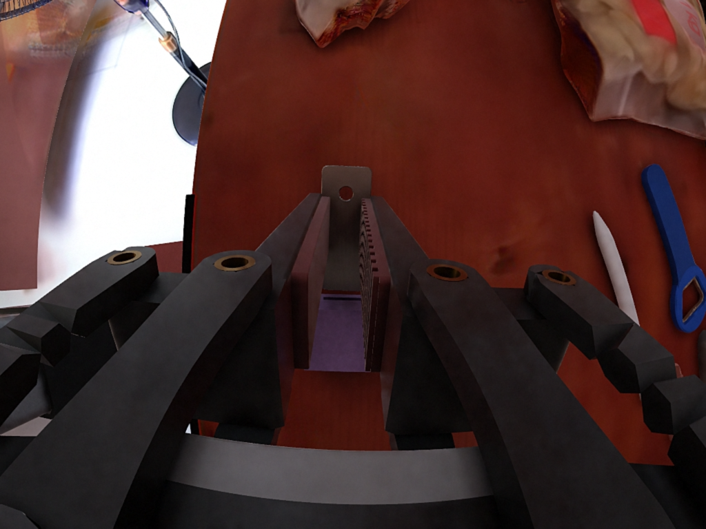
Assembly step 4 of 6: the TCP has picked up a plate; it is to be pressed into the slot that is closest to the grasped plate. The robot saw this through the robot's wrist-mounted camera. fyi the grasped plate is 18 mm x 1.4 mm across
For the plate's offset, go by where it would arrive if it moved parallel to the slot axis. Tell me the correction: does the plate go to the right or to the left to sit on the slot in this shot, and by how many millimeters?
To the right, 2.1 millimeters
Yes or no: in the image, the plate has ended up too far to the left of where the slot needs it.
Yes
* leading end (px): (342, 290)
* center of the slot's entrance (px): (347, 298)
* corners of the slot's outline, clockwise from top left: (323, 296), (371, 298), (371, 300), (323, 299)
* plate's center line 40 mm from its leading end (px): (346, 188)
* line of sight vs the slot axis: 65°
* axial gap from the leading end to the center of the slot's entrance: 3.8 mm
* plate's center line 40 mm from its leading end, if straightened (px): (344, 187)
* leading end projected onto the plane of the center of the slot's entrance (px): (342, 299)
